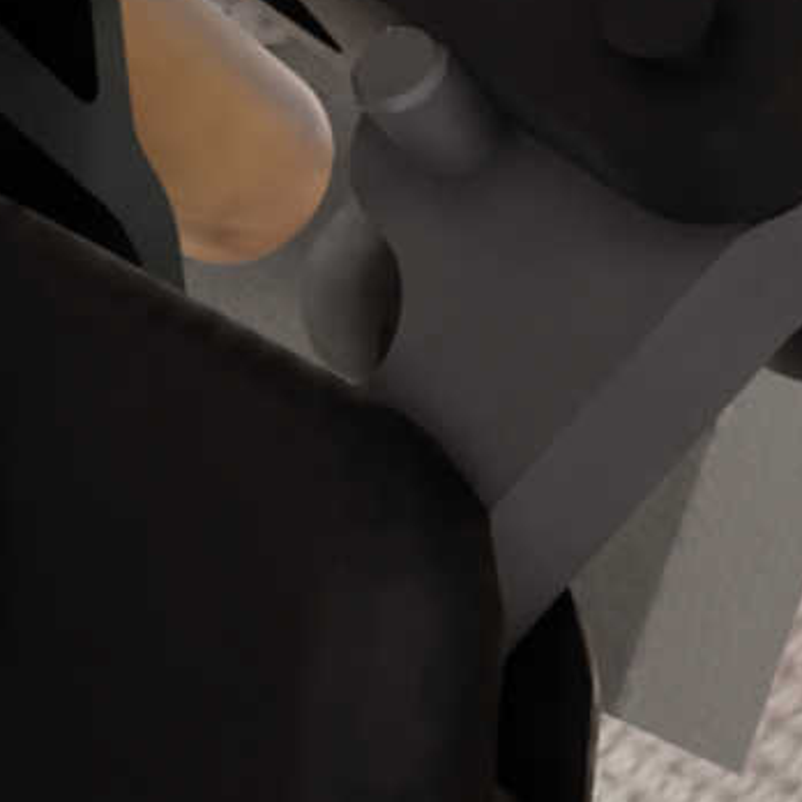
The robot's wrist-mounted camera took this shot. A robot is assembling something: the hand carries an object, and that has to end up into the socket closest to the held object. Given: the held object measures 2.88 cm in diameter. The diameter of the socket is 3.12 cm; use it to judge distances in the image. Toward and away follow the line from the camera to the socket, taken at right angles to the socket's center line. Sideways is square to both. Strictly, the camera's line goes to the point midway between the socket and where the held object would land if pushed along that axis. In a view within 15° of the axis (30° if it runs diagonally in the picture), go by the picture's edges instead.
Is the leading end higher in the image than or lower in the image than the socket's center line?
Higher
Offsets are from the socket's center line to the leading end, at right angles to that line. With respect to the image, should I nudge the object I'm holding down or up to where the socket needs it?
down
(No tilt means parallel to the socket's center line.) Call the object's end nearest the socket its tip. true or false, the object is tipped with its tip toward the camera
false
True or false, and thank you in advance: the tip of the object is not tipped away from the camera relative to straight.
False
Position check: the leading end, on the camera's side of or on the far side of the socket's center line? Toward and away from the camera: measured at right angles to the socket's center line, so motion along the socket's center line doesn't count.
Far side
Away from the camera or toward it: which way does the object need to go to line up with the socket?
toward
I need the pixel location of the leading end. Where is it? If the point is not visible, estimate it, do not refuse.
(237, 163)
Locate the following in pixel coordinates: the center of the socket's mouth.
(397, 281)
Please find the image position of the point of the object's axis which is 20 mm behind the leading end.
(174, 118)
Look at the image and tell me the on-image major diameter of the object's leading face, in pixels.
209
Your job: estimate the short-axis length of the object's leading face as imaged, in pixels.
185
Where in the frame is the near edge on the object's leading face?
(316, 218)
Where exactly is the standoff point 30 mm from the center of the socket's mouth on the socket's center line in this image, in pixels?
(288, 206)
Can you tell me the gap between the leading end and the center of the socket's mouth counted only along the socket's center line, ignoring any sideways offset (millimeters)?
30.3
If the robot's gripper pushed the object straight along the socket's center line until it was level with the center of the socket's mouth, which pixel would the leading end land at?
(346, 240)
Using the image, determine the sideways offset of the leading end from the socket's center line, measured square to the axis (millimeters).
11.1
